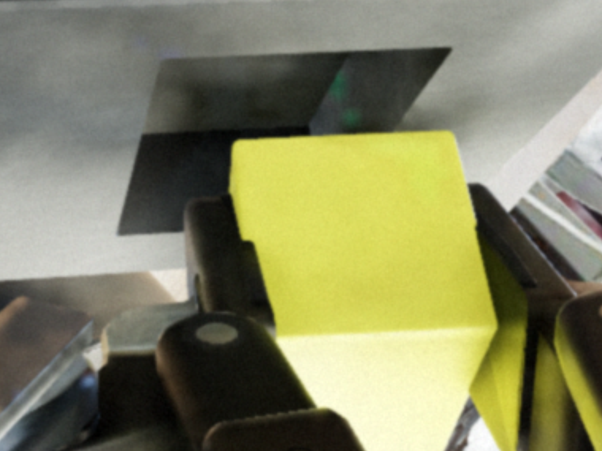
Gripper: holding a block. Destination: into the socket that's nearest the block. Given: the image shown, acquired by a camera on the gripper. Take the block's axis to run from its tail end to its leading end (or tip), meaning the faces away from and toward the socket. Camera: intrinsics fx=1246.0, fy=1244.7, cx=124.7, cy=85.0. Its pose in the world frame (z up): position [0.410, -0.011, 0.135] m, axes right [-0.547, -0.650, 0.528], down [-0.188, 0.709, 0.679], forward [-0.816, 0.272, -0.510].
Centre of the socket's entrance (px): (257, 156)
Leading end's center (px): (320, 249)
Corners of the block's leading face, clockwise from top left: (231, 137), (453, 126), (390, 335), (217, 345)
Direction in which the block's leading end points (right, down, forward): [-0.04, -0.78, 0.62]
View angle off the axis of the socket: 70°
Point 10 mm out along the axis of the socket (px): (267, 224)
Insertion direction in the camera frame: [-0.09, -0.91, 0.41]
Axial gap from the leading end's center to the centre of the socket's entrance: 8.8 mm
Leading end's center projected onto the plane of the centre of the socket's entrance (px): (311, 193)

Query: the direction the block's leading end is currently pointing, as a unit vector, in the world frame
[-0.33, -0.36, -0.87]

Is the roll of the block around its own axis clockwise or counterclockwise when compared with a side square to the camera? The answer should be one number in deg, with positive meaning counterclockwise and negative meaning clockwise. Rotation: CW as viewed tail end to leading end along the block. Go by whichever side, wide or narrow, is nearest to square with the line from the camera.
-10

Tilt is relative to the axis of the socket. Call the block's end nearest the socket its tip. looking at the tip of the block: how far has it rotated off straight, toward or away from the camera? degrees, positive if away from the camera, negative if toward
+14°

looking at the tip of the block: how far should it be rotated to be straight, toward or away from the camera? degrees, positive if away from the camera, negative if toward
-14°

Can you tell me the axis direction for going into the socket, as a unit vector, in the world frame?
[-0.12, -0.47, -0.87]

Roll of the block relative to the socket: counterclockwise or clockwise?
Counterclockwise

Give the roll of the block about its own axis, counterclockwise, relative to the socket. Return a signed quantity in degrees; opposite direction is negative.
+6

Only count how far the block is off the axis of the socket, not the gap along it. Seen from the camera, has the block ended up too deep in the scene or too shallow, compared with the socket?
Too deep

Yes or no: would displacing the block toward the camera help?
Yes

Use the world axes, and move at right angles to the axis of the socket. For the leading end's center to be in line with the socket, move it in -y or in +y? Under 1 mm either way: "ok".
-y

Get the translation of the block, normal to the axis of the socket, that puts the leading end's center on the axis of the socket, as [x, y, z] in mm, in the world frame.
[20.5, -2.8, -1.2]
